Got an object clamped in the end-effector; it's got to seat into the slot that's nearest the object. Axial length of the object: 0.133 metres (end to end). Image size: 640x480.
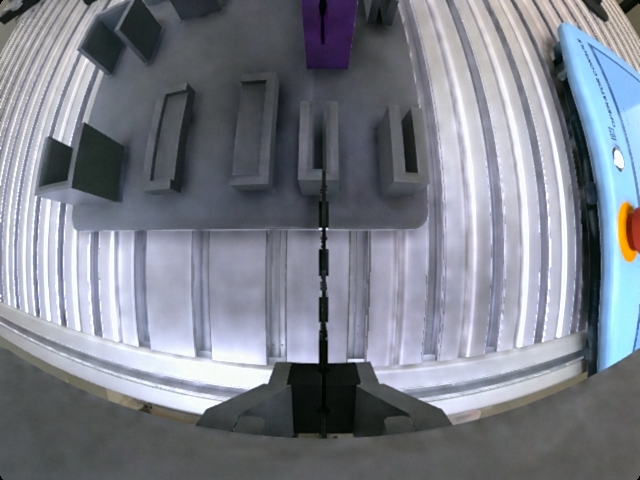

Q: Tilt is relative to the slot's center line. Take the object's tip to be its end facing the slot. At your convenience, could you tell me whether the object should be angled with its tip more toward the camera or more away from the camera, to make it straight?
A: Away
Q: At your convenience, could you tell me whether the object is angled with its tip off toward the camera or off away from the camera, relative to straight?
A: Toward
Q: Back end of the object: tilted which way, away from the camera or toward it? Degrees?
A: Away from the camera, 2°
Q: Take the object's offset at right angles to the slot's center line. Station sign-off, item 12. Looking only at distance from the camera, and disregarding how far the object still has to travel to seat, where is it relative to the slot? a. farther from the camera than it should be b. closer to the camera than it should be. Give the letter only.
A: a
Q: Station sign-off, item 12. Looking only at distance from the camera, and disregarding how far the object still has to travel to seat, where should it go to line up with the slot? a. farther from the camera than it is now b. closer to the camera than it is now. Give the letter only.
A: b
